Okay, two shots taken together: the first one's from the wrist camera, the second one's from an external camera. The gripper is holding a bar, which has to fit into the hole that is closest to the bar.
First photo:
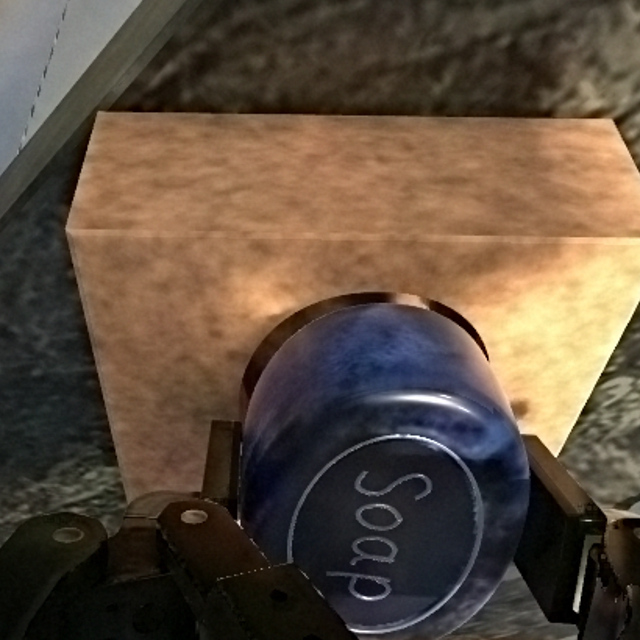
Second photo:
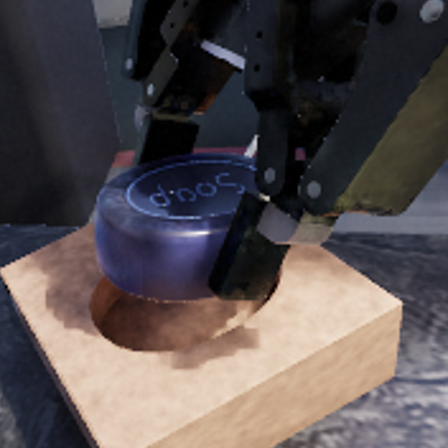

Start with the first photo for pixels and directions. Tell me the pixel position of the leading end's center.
[365, 446]
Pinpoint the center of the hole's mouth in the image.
[360, 414]
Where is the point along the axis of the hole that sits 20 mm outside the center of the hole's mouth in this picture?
[366, 485]
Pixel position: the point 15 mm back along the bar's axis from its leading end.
[374, 493]
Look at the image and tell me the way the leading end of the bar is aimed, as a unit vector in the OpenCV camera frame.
[0.00, -0.60, 0.80]
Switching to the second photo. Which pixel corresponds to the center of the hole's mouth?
[182, 284]
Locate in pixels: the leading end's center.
[189, 253]
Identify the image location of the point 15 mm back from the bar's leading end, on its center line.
[193, 220]
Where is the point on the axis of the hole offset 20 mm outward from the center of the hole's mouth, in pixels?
[175, 247]
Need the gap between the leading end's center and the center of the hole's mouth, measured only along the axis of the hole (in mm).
13.5
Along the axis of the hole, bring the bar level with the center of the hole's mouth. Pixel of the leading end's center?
[194, 277]
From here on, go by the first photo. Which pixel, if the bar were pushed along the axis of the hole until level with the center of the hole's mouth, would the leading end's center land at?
[361, 399]
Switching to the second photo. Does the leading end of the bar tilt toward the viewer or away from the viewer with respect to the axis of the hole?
toward
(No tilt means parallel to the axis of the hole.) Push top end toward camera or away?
toward
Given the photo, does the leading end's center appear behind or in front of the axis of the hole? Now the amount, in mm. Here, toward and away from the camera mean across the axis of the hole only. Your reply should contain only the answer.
2.6 mm behind
